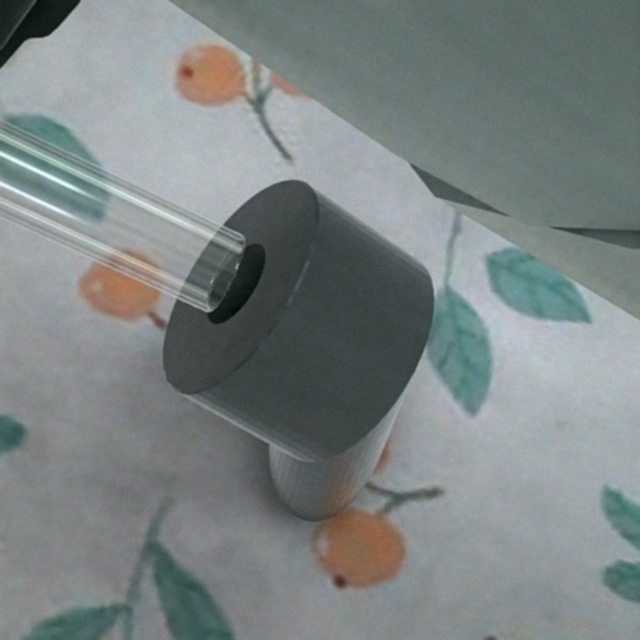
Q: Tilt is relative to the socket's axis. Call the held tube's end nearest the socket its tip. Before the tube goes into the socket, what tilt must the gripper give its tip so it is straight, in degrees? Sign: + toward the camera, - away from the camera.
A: -11°
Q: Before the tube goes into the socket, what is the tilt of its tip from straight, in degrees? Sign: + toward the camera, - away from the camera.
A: +11°
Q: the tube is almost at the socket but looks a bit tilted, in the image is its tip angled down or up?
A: its tip is angled up.
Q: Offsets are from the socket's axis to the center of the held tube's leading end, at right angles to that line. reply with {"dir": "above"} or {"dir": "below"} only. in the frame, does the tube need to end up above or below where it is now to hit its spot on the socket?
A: {"dir": "below"}
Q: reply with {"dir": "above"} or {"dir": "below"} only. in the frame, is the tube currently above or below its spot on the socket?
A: {"dir": "above"}
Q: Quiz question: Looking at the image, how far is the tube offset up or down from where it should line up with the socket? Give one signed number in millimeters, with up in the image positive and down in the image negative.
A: +0.6 mm
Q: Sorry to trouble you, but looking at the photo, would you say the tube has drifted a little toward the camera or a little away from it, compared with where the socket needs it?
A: toward
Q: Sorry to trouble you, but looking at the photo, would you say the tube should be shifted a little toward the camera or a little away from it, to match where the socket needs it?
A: away
